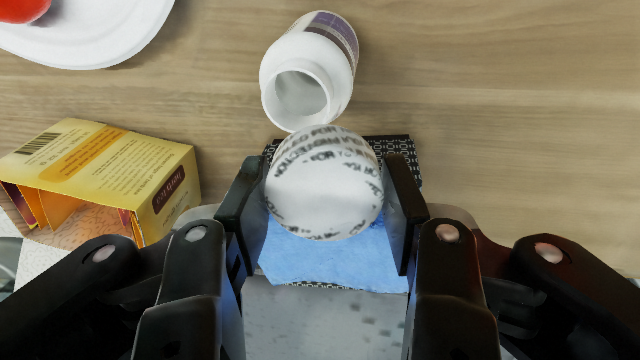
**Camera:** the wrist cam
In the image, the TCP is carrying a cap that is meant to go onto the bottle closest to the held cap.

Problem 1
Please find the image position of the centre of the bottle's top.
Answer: (295, 103)
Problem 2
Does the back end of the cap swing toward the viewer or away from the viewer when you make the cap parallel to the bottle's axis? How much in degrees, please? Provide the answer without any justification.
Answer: away, 4 degrees
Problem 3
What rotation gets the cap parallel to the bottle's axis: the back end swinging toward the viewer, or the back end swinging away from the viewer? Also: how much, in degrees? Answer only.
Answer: away, 4 degrees
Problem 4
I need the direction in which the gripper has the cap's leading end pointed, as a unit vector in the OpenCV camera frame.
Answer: [0.02, -0.60, 0.80]
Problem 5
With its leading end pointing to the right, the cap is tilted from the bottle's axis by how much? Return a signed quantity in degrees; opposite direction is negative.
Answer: -7
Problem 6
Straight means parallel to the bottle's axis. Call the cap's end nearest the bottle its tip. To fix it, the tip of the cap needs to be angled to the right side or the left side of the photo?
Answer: It needs to be angled to the right side.
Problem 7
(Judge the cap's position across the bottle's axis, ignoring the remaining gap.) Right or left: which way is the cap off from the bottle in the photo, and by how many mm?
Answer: Right, 20.4 mm
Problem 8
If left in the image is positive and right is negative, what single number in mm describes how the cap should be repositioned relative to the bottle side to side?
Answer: +20.4 mm
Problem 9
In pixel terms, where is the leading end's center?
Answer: (325, 170)
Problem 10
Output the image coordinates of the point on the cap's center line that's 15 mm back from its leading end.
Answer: (325, 196)
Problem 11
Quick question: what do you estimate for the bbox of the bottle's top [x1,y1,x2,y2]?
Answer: [261, 66, 330, 134]
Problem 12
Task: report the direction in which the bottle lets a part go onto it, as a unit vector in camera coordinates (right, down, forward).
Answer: [0.16, -0.61, 0.78]
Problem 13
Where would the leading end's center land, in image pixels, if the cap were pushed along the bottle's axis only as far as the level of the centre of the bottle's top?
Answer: (336, 126)
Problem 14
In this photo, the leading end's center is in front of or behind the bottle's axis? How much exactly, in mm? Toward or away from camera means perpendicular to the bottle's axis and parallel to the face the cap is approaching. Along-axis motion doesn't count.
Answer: behind, 3.1 mm
